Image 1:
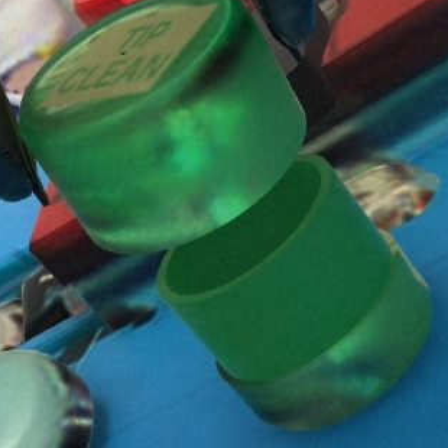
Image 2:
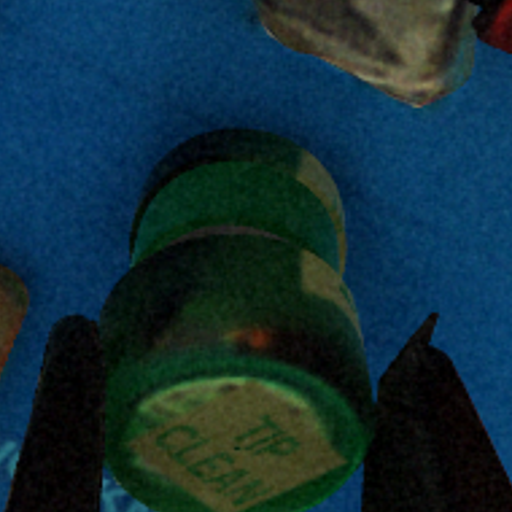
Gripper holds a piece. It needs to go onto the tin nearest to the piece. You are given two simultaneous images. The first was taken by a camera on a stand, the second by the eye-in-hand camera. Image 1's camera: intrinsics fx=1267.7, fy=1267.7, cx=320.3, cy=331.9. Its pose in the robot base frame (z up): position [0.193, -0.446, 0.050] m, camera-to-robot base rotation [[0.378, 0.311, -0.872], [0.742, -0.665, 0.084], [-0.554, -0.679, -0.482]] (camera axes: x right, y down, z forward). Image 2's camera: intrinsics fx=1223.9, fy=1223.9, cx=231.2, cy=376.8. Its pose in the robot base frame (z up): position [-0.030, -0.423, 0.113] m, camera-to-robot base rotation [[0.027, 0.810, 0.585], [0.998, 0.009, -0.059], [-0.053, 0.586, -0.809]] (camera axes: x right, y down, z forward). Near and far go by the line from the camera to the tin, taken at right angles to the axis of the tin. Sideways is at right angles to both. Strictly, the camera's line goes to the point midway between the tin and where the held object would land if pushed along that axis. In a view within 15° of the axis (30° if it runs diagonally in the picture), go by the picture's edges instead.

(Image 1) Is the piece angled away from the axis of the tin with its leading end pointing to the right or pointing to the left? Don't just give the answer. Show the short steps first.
Leading end at (194, 168)
10 mm back along its center line: (153, 102)
If it were straight, that would be at (142, 105)
The difference has a component of 10.1 px to the right
At about 8.6 px/mm, that's 10.1 / 8.6 = 1.2 mm
Its tail end leans asin(1.2 / 10) = 7° that way, so its leading end points to the left
Final answer: left
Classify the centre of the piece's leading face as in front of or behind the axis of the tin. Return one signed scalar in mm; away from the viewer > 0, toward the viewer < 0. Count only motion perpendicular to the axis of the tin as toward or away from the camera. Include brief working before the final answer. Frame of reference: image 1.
Image 1: leading end at (194, 168), tin at (241, 226)
Image 2: leading end at (228, 337), tin at (231, 310)
Let g be the gap along the axis, d the offset away from image 1's camera, and s the offset to the right in image 1
s ≈ -0.1 mm
In image 1 it looks 9.0 mm out along the axis: 0.92 g + 0.39 d = 9.0
In image 2 it looks 3.0 mm out along the axis: 0.54 g - 0.84 d - 0.01 s = 3.0
Solving: g = 8.9 mm, d = 2.1 mm
Final answer: 2.1
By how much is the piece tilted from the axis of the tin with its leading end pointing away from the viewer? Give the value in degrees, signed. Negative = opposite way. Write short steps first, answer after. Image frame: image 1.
Leading end at (194, 168)
10 mm back along its center line: (153, 102)
If it were straight, that would be at (142, 105)
The difference has a component of 3.6 px toward the viewer
At about 2.45 px/mm, that's 3.6 / 2.45 = 1.5 mm
Its tail end leans asin(1.5 / 10) = 9° that way, so its leading end points away from the viewer
Final answer: 9
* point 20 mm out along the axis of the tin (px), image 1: (139, 101)
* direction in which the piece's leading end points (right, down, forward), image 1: [0.41, 0.69, 0.60]
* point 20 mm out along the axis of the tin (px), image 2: (221, 411)
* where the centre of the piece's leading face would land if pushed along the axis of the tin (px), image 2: (232, 295)
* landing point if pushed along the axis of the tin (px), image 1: (236, 221)
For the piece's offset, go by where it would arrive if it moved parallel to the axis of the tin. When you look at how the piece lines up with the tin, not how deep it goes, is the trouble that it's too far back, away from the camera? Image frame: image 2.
No
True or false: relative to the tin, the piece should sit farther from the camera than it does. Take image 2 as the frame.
True
